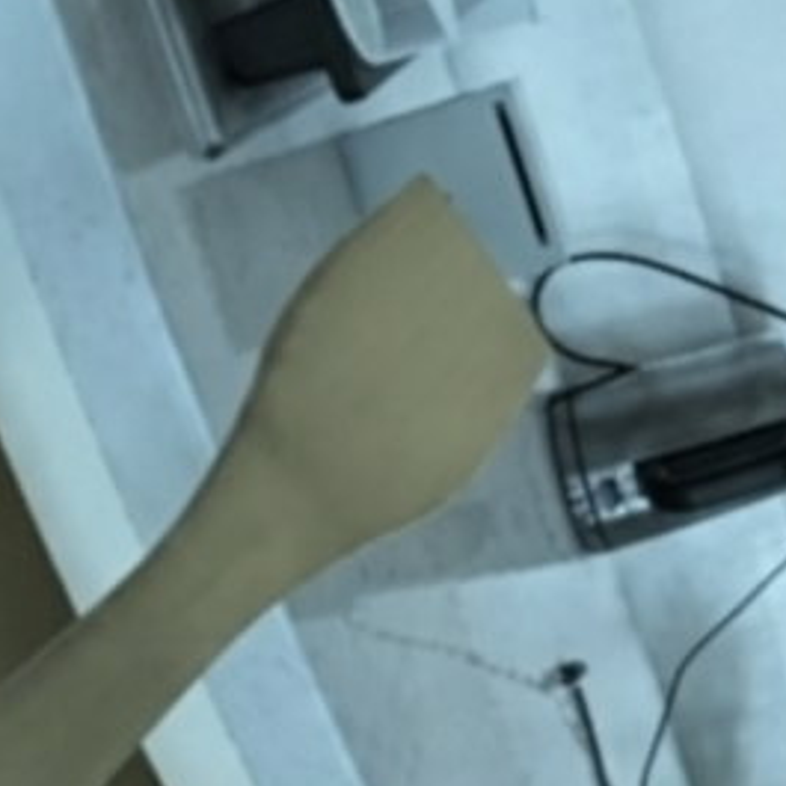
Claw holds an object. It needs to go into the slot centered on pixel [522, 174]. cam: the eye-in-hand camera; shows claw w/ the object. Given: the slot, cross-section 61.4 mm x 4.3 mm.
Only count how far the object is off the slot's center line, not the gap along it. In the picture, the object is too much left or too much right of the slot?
Too much right
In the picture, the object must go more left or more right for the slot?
More left
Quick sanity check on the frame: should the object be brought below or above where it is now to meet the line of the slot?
Below
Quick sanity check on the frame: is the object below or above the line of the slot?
Above
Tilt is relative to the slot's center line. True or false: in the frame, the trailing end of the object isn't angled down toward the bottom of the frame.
False
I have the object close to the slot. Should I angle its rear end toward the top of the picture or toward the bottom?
Top
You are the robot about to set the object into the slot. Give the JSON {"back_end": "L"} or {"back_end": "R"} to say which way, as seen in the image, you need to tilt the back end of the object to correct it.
{"back_end": "R"}
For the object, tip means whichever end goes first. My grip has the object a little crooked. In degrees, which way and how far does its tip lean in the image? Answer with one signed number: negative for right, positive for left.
-15°
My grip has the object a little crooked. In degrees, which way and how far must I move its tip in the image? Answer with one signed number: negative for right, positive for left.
15°
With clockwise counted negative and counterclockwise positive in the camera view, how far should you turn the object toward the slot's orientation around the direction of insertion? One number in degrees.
-16°
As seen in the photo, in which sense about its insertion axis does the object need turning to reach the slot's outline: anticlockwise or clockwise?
clockwise
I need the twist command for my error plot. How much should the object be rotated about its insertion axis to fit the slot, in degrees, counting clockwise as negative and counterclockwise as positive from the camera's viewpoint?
-16°
